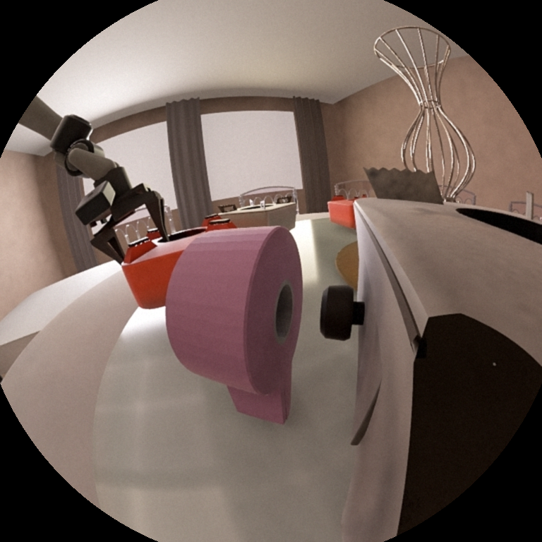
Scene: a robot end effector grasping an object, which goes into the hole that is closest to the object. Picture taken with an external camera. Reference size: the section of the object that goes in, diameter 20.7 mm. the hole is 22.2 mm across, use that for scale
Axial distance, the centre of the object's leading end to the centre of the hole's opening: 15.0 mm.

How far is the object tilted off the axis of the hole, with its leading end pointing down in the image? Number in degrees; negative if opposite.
1
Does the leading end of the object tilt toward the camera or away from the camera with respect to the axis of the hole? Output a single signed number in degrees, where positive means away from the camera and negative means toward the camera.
0
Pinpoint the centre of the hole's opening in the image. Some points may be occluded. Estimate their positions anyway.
(285,312)
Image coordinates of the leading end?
(322,311)
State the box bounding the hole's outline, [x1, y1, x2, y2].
[275, 284, 292, 339]
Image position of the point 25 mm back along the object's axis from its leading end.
(388,314)
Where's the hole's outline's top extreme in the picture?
(287,284)
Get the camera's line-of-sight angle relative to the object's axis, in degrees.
84
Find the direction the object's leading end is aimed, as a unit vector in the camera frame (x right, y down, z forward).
[-0.93, -0.02, 0.36]
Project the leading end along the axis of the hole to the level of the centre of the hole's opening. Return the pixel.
(284,308)
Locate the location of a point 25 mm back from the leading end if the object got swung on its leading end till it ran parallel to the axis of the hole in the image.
(388,314)
